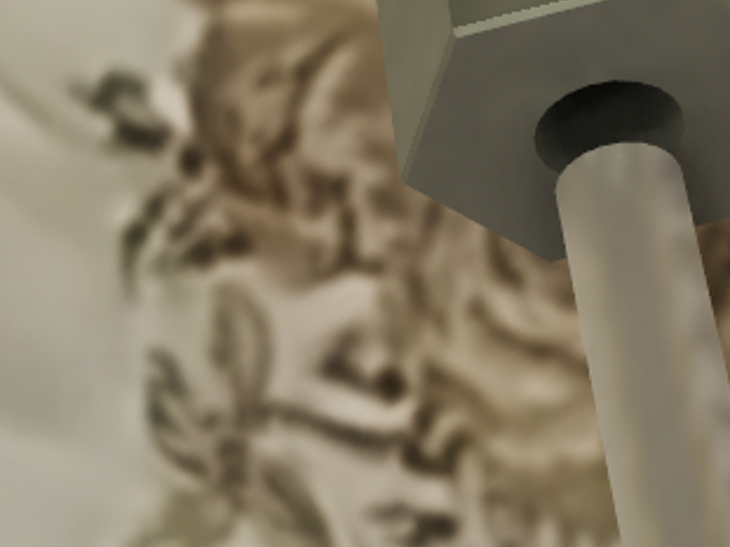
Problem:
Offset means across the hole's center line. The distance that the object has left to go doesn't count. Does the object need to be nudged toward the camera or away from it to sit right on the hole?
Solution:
Away from it

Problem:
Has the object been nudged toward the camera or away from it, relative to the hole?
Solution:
Toward it

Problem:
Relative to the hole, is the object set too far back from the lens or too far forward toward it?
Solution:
Too far forward toward the lens, 1.8 mm.
